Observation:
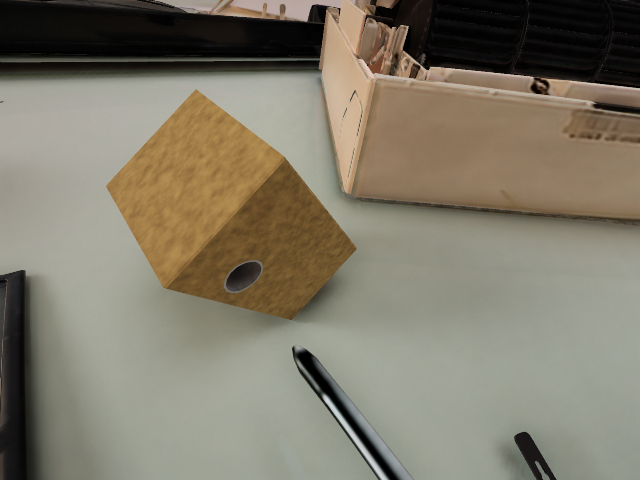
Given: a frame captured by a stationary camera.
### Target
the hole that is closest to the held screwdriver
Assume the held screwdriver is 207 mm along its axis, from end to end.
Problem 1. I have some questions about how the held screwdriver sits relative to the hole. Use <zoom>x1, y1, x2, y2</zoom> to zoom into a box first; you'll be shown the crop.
<zoom>150, 220, 380, 450</zoom>
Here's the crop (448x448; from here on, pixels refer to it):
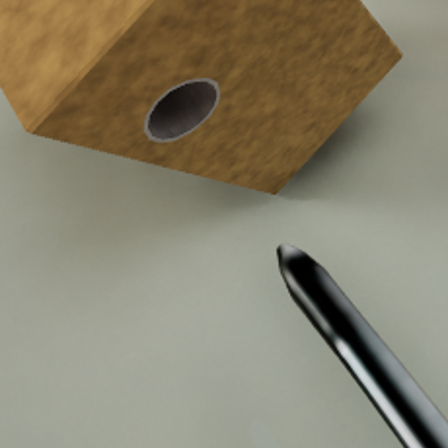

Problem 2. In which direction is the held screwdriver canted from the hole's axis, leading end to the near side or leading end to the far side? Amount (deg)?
12° to the far side

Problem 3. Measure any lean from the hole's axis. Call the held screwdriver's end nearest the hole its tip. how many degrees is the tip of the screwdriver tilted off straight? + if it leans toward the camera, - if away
-12°

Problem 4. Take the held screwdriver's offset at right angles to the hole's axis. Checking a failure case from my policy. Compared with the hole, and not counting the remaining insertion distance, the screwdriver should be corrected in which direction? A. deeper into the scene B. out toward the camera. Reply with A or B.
B

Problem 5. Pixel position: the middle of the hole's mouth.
(183, 110)

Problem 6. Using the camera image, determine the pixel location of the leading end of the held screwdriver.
(281, 247)

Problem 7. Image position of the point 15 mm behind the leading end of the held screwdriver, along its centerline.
(353, 345)

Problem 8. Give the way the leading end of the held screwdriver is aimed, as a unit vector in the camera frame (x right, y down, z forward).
[-0.57, -0.47, 0.67]

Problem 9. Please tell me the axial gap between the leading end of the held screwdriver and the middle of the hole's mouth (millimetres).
23.4

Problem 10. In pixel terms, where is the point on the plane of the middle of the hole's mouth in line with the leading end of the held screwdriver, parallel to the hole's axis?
(185, 124)

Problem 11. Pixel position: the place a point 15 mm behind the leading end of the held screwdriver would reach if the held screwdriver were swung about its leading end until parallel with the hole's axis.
(361, 349)
